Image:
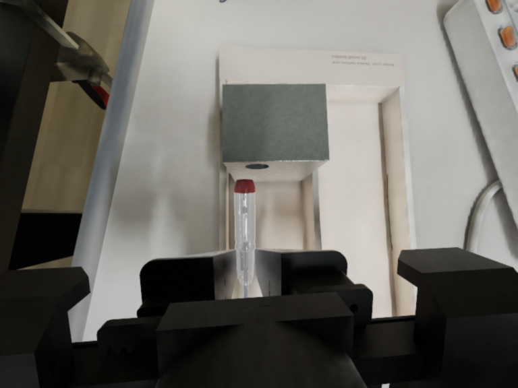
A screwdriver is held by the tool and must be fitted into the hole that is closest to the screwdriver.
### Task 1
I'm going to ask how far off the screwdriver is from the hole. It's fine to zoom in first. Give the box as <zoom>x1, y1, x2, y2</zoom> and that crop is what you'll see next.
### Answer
<zoom>180, 130, 310, 260</zoom>
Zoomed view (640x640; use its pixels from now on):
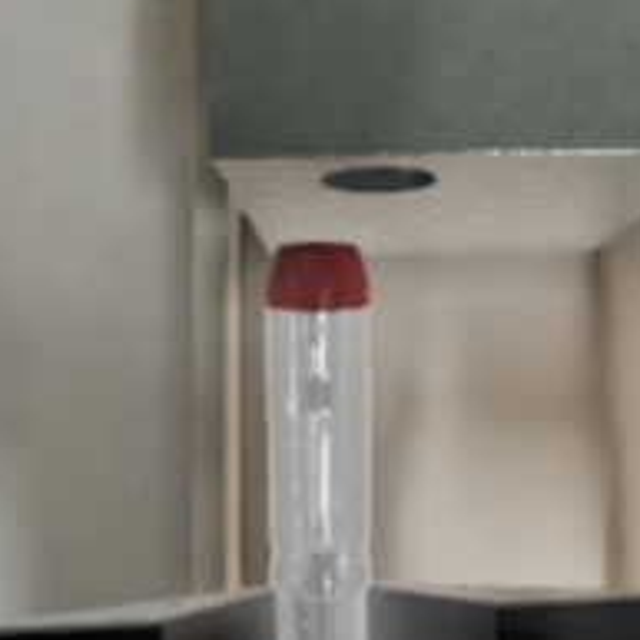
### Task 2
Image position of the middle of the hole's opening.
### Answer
[379, 180]
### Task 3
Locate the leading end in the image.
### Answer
[317, 244]
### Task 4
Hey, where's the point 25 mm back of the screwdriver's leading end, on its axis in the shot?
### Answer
[318, 414]
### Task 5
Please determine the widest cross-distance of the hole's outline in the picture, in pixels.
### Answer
117
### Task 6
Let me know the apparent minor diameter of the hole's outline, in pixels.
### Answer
26
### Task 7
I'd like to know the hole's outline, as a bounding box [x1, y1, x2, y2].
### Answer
[320, 166, 437, 193]
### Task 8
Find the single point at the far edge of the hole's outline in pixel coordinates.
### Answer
[377, 193]
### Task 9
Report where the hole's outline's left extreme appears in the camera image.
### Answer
[320, 181]
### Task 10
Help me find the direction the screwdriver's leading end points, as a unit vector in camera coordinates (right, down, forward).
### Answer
[0.00, -0.99, -0.14]
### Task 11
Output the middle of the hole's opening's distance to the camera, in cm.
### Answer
14.3 cm
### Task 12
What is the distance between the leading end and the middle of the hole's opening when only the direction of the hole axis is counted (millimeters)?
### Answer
8
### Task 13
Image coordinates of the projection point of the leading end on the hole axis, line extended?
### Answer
[380, 237]
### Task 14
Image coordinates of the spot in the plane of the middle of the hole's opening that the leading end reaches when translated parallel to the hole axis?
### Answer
[316, 189]
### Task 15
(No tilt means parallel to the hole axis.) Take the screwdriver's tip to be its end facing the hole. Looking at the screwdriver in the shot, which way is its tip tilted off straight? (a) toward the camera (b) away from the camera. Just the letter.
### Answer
a
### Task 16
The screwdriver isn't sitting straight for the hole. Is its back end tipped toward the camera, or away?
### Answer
Away
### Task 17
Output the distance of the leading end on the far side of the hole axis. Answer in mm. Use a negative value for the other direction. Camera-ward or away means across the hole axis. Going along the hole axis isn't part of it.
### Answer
+5
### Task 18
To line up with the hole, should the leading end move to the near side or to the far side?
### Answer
Near side
